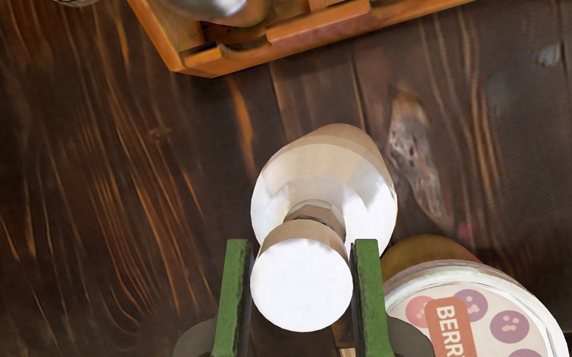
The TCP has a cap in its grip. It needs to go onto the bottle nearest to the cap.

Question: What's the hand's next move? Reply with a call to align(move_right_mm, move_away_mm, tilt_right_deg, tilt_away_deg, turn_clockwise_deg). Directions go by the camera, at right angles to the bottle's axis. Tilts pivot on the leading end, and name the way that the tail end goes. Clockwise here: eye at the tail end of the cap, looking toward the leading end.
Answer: align(-0.1, -0.7, -7, 0, 0)
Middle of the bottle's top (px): (308, 247)
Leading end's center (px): (302, 261)
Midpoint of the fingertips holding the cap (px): (301, 255)
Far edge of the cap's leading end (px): (288, 299)
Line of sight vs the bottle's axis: 21 degrees
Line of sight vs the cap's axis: 25 degrees
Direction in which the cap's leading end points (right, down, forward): [0.08, -0.22, 0.97]
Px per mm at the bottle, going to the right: 2.5
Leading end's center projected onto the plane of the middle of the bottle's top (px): (307, 248)
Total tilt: 7 degrees
